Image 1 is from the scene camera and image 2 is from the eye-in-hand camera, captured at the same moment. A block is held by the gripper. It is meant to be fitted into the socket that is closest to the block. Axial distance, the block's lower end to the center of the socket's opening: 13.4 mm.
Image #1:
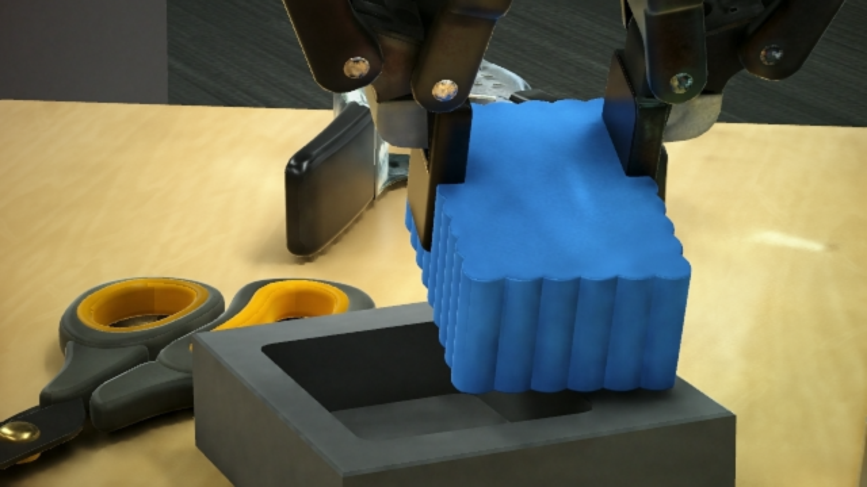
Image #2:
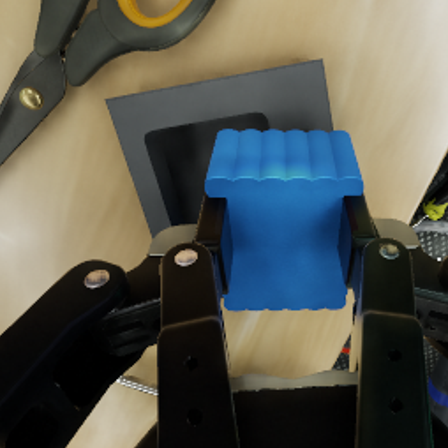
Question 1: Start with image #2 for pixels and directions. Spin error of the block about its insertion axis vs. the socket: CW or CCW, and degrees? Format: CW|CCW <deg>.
CW 11
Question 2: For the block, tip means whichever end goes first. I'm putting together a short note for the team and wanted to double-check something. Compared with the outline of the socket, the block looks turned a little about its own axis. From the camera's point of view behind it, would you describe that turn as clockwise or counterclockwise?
Clockwise
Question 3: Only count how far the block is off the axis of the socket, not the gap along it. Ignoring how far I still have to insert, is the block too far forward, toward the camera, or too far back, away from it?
It's too far forward.
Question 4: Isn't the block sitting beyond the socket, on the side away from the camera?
No
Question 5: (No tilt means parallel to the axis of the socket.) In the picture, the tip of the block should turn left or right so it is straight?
right
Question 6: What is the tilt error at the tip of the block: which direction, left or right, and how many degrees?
Left, 8°
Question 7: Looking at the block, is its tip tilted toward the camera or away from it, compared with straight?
toward
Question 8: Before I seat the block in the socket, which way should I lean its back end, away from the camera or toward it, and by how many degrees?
Toward the camera, by 20 degrees.
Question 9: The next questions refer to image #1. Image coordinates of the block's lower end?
(535, 300)
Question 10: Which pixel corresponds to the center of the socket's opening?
(422, 376)
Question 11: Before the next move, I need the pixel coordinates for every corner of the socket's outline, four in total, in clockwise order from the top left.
(255, 345), (470, 315), (599, 409), (366, 445)
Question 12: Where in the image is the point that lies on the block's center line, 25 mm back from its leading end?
(549, 204)
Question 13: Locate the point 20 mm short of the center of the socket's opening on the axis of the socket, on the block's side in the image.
(420, 285)
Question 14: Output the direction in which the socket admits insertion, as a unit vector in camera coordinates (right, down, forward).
[0.01, 0.96, 0.29]
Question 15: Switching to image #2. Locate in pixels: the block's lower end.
(285, 201)
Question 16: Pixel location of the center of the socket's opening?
(225, 201)
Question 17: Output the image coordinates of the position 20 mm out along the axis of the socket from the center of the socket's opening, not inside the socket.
(216, 217)
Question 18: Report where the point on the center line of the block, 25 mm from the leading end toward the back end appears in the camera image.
(287, 247)
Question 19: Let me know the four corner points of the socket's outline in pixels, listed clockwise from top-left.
(141, 132), (266, 109), (297, 260), (188, 280)
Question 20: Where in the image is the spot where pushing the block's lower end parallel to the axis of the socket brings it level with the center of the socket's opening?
(285, 192)
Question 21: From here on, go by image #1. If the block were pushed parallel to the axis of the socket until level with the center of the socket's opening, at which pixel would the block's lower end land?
(536, 361)
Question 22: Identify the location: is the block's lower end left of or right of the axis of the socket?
Right
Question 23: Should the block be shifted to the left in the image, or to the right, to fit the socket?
It should be shifted to the left.
